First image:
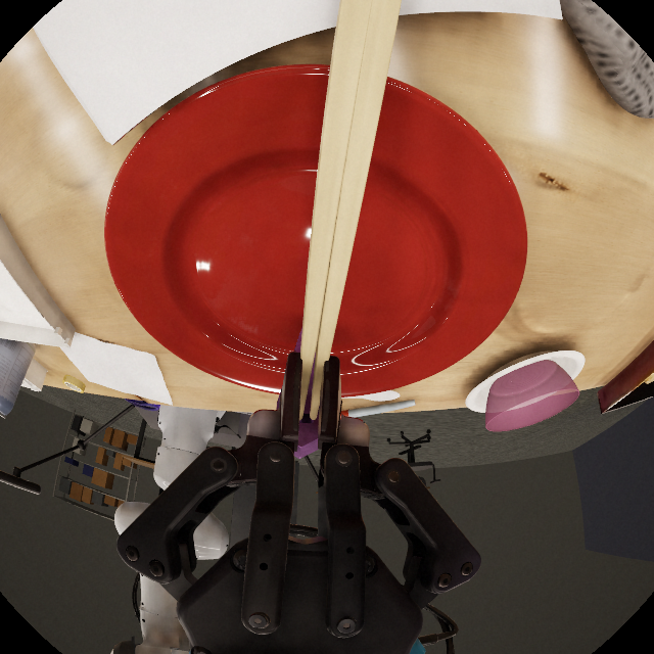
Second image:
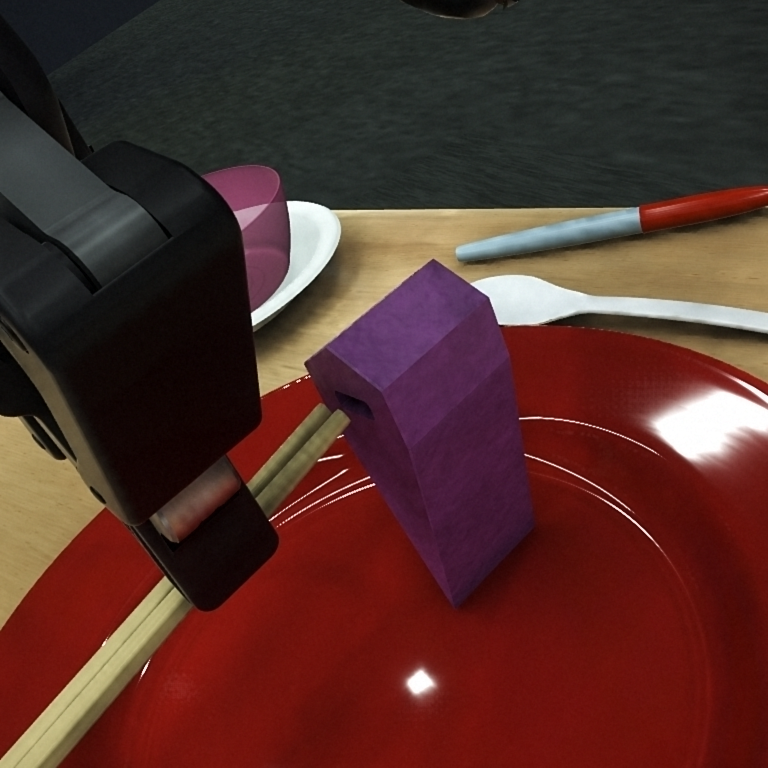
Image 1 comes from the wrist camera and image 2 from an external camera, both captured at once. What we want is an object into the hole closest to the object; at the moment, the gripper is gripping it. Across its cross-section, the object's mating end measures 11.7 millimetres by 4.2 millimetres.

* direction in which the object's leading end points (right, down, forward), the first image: [-0.12, 0.72, 0.68]
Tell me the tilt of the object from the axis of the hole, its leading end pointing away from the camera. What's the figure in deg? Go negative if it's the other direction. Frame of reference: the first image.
-10
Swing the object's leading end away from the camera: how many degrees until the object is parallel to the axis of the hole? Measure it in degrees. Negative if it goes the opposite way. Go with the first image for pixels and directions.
10
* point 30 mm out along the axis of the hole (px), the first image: x=304, y=398
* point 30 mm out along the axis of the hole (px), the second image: x=258, y=489
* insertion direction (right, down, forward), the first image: [-0.11, 0.59, 0.80]
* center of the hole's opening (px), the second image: x=354, y=405
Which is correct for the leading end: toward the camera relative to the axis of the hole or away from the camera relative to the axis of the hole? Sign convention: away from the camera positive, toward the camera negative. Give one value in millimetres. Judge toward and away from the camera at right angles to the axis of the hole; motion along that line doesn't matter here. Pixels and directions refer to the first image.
0
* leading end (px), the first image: x=306, y=416
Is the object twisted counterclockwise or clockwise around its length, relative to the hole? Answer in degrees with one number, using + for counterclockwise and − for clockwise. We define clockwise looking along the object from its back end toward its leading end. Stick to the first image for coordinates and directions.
6
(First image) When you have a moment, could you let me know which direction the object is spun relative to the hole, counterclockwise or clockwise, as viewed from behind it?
Counterclockwise
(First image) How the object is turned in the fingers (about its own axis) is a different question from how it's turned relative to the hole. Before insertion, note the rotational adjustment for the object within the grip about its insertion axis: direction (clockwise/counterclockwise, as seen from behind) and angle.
Clockwise, 7°
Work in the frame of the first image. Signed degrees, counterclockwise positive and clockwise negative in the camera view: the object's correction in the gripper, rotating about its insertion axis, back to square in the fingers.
-7°
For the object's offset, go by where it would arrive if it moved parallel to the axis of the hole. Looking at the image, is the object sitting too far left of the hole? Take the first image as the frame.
No
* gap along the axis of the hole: 4 mm
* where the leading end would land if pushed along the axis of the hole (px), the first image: x=305, y=419
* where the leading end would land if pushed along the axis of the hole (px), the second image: x=347, y=401
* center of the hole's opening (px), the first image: x=302, y=418
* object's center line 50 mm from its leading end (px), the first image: x=314, y=359
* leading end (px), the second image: x=335, y=412
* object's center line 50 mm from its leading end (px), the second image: x=186, y=582
